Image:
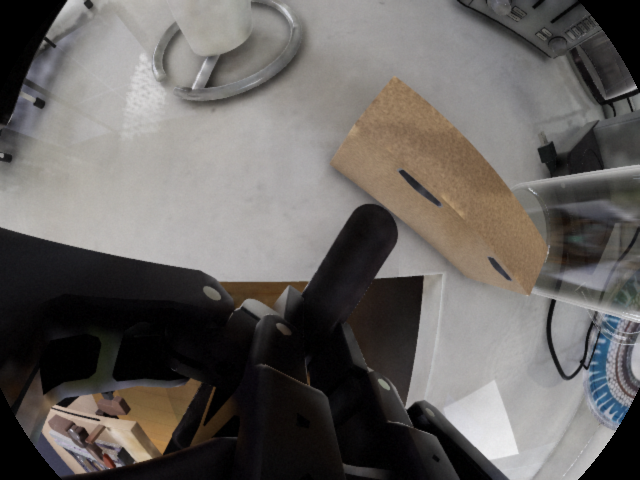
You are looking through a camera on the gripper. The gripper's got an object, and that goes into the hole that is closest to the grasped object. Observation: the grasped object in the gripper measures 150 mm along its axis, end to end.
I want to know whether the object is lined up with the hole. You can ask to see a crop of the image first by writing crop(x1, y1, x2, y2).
crop(230, 80, 550, 400)
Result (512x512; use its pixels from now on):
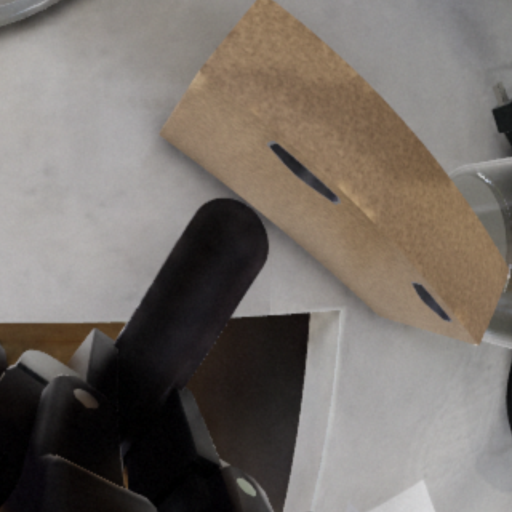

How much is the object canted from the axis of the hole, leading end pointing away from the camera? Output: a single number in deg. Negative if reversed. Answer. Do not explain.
12

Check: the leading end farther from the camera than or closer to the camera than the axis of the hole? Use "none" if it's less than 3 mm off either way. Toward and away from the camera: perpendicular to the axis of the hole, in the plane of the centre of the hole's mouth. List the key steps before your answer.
Leading end at (248, 208), hole at (303, 174)
Gap along the axis ≈ 21.3 mm
Pushed straight in, it lands at (284, 153)
Its miss has a component of 6.6 px closer to the camera
Scale that way ≈ 1.33 px/mm
Offset = 6.6 / 1.33 = 5.0 mm
Final answer: Closer

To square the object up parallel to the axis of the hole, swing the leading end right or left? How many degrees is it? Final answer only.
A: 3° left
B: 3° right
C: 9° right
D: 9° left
B

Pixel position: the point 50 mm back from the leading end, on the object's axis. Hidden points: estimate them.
(155, 358)

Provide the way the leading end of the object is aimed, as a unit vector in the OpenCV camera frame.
[0.55, -0.80, 0.24]
